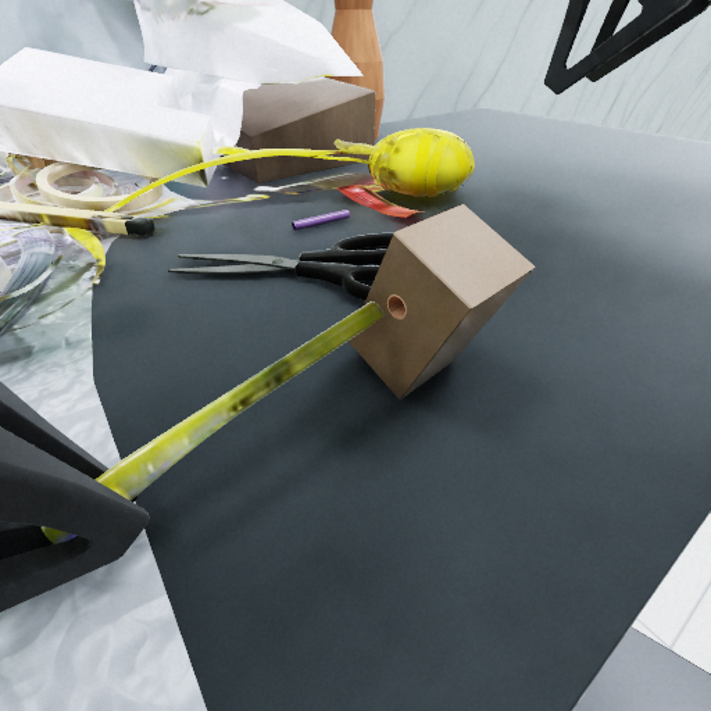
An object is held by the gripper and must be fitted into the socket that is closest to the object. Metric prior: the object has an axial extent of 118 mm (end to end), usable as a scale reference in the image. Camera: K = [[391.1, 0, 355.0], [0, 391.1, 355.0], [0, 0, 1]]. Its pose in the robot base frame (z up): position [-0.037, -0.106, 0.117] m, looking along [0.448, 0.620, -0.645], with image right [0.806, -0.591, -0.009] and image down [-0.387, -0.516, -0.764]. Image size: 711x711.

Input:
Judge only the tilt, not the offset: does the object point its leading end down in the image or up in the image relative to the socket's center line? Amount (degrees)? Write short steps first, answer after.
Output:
Leading end at (378, 308)
50 mm back along its center line: (268, 382)
If it were straight, that would be at (265, 369)
The difference has a component of 13.6 px down in the image
At about 3.15 px/mm, that's 13.6 / 3.15 = 4.3 mm
Its tail end leans asin(4.3 / 50) = 5° that way, so its leading end points up in the image
Answer: up, 5°
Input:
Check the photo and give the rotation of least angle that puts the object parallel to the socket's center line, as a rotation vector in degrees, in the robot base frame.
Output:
[-1, 7, 0]
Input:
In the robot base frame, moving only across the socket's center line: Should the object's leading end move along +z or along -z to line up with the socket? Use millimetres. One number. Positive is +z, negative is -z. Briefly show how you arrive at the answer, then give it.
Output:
Move down in the image ≈ 2.8 mm, along [0.08, -0.69, -0.72]
Move farther from the camera ≈ -5.4 mm, along [-0.08, 0.71, -0.70]
z: 2.8 × -0.72 + -5.4 × -0.7 = 1.8 mm
Answer: 1.8
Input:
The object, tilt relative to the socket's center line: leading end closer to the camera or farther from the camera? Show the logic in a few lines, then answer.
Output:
If it were straight, the object would be seen about 53° from end-on
It's seen about 58° from end-on
Its tail end leans 58 - 53 = 5° farther from the camera, so its leading end points closer to the camera
Answer: closer
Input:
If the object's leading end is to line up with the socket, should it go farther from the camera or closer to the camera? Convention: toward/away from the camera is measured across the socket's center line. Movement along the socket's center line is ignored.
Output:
closer
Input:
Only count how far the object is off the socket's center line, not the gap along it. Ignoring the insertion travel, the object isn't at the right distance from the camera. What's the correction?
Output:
Bring it closer to the camera.
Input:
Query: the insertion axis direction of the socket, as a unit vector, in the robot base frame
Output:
[0.99, 0.11, 0.00]
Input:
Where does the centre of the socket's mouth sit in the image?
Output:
(396, 307)
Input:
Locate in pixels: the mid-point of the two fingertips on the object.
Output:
(128, 522)
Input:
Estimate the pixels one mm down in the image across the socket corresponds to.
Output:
2.7
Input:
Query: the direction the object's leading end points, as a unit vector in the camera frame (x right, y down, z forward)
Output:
[0.73, -0.53, 0.42]
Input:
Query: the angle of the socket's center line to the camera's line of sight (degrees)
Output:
50°
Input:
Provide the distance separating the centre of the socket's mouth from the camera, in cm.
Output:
14.7 cm
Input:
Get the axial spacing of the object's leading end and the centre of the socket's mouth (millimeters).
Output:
3.6 mm
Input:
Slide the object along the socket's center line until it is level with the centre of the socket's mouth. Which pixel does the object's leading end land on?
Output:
(385, 304)
